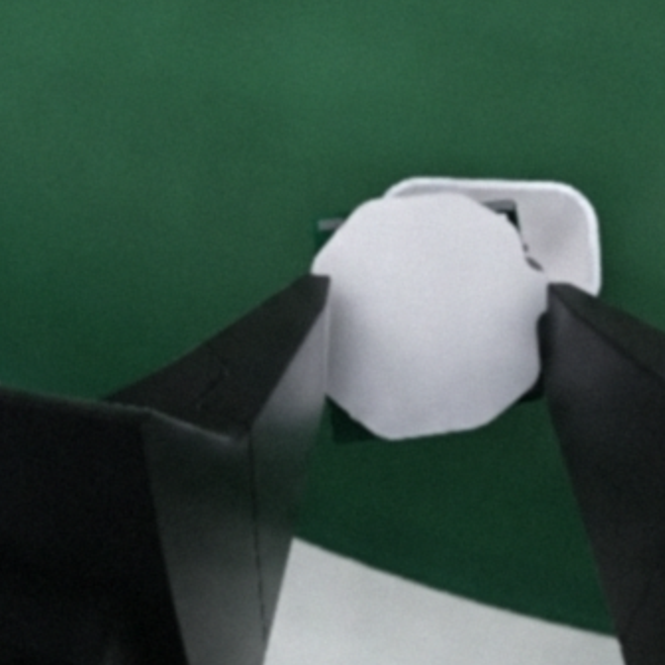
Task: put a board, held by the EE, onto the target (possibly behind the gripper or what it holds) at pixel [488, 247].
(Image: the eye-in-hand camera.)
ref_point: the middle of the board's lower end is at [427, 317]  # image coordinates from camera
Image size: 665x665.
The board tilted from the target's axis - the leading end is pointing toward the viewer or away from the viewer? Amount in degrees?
away, 4.6°

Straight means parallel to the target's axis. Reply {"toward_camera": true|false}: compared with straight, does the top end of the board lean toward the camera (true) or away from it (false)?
{"toward_camera": true}

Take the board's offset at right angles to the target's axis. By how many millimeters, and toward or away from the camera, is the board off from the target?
18 mm toward the camera.

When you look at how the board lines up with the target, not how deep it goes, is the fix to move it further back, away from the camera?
Yes

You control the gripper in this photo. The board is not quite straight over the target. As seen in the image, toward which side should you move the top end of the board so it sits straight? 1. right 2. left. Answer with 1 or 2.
2

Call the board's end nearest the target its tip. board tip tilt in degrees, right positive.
-6.7

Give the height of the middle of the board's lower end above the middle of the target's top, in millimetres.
7 mm

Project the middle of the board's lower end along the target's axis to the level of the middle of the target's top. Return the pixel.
[426, 326]

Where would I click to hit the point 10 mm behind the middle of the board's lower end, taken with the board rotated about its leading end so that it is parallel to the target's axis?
[430, 303]
